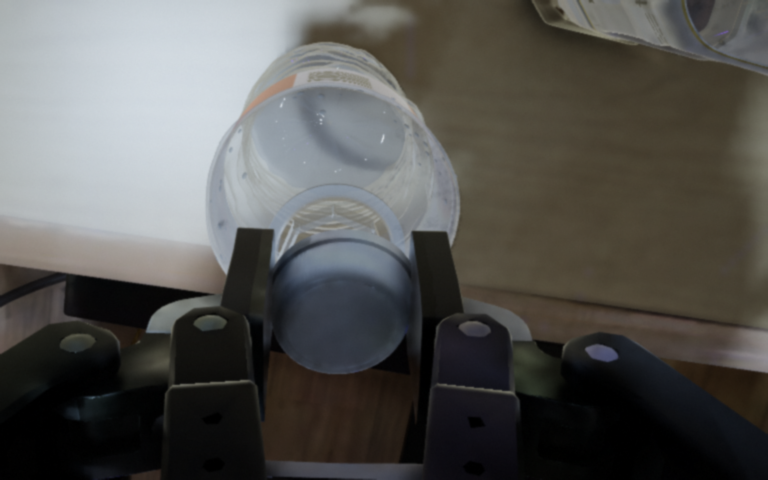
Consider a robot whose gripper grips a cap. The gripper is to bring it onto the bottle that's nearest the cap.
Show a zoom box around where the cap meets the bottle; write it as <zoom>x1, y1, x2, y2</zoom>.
<zoom>210, 160, 470, 420</zoom>
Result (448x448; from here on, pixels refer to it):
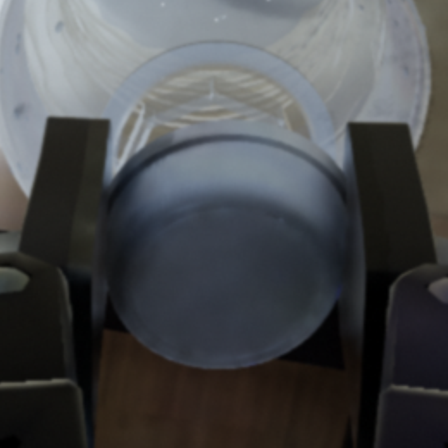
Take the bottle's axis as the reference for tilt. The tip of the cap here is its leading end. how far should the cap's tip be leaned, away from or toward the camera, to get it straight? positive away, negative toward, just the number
+15°
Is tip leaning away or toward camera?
toward
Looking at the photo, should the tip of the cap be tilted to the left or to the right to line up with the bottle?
To the left.
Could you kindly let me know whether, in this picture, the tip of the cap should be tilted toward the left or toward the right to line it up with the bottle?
The tip should be tilted toward the left.
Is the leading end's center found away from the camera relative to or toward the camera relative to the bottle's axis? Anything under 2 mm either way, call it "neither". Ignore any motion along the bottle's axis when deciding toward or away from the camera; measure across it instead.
neither
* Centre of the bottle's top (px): (213, 187)
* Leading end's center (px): (228, 221)
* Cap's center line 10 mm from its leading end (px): (228, 273)
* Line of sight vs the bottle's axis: 19°
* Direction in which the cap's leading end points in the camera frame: [-0.04, -0.53, 0.84]
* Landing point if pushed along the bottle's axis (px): (225, 188)
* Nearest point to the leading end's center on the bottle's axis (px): (214, 220)
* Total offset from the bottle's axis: 2 mm
